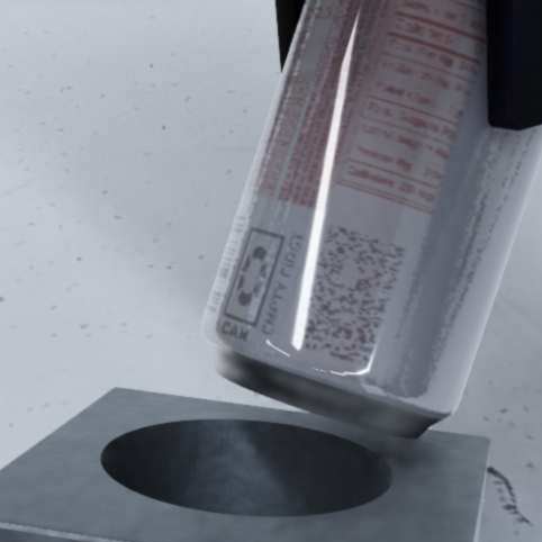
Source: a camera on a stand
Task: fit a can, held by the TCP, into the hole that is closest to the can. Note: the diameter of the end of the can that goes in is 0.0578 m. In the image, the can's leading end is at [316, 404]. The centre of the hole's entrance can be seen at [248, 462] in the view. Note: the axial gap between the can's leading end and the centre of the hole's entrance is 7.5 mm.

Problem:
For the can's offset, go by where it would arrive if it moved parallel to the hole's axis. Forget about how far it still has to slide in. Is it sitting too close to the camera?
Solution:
No
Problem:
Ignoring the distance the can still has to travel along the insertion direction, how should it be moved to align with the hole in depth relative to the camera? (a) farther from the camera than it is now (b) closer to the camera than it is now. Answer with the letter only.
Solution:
b
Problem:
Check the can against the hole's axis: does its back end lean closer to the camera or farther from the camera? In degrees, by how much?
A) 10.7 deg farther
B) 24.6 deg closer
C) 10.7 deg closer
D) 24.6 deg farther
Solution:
A
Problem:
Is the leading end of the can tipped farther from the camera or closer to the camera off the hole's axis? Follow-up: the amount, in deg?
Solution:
closer, 10.7 deg
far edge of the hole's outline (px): [254, 420]
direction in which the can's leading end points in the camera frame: [-0.31, 0.95, 0.05]
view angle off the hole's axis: 71.1 deg
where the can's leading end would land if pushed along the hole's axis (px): [313, 438]
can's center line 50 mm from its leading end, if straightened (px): [337, 171]
